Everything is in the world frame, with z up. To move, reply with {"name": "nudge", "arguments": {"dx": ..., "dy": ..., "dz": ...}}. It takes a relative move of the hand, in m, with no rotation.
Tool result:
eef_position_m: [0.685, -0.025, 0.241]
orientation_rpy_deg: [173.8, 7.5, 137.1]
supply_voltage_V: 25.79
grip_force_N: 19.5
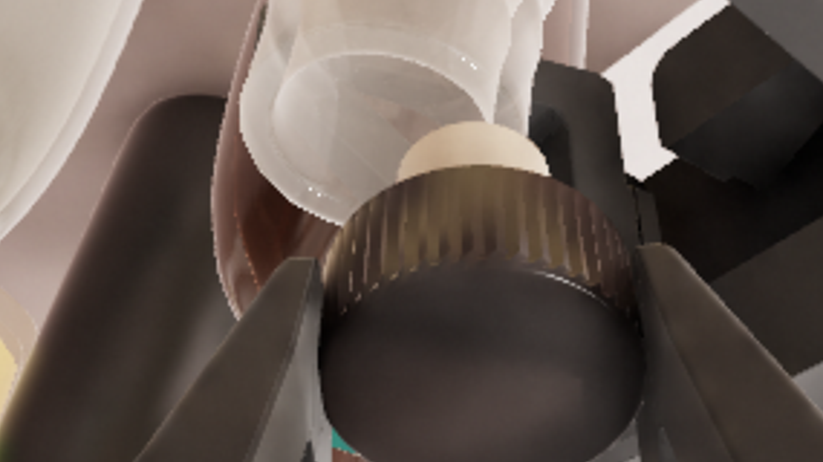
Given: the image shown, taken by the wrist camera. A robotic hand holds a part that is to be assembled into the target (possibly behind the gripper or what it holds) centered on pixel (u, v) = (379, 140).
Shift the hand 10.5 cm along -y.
{"name": "nudge", "arguments": {"dx": 0.000, "dy": -0.105, "dz": 0.000}}
